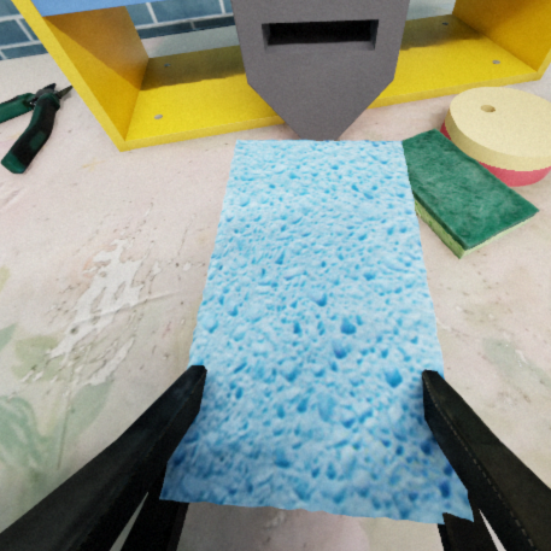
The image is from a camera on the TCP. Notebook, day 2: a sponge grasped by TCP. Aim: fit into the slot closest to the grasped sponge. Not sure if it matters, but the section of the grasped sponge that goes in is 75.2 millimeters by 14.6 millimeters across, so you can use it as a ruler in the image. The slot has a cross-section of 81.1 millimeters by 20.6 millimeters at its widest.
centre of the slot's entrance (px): [319, 37]
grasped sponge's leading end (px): [317, 149]
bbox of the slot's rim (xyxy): [260, 19, 379, 53]
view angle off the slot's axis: 22°
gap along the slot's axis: 116.1 mm
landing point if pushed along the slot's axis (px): [319, 41]
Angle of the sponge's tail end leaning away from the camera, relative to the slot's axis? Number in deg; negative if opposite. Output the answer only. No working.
7
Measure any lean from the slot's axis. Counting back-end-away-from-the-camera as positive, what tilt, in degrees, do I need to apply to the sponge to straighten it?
-7 degrees
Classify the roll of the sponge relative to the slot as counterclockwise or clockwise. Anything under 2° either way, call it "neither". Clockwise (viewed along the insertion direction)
neither
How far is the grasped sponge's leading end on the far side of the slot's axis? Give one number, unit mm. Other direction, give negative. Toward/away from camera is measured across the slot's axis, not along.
3.1
